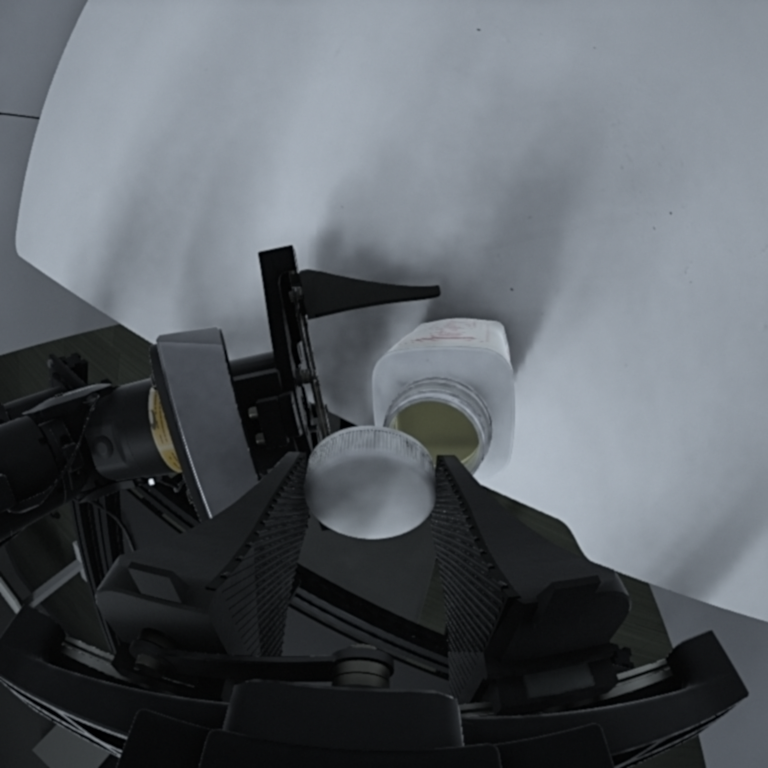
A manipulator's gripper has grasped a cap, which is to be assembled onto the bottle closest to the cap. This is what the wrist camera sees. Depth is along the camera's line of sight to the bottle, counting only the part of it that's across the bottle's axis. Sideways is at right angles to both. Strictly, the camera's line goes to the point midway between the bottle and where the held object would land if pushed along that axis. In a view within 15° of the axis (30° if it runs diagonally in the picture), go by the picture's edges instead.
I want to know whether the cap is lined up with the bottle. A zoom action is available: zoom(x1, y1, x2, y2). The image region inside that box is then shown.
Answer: zoom(210, 340, 530, 660)
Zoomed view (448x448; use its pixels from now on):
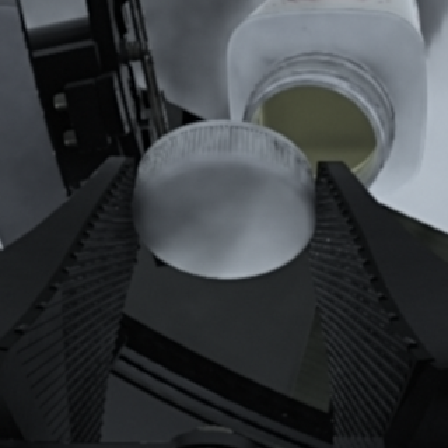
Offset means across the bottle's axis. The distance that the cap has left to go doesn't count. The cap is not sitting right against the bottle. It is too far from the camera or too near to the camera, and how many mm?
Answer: Too far from the camera, by 10.2 mm.
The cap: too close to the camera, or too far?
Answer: Too far
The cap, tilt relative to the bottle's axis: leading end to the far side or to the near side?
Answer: near side
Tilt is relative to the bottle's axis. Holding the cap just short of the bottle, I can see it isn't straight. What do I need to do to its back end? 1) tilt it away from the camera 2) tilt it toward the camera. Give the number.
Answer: 2
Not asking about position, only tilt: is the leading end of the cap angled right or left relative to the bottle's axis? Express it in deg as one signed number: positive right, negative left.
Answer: -20
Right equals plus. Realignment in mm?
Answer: 13.4 mm
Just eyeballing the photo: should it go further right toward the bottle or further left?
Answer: It should go further right.
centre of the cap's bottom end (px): (225, 189)
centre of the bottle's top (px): (310, 149)
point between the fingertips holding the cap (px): (225, 194)
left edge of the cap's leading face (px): (139, 166)
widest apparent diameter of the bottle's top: 146 px
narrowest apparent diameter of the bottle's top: 131 px
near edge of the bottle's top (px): (342, 87)
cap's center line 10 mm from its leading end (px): (224, 222)
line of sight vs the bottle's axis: 27°
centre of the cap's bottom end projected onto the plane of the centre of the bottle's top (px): (245, 158)
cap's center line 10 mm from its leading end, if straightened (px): (211, 212)
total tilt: 21°
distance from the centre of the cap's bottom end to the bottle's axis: 16.9 mm
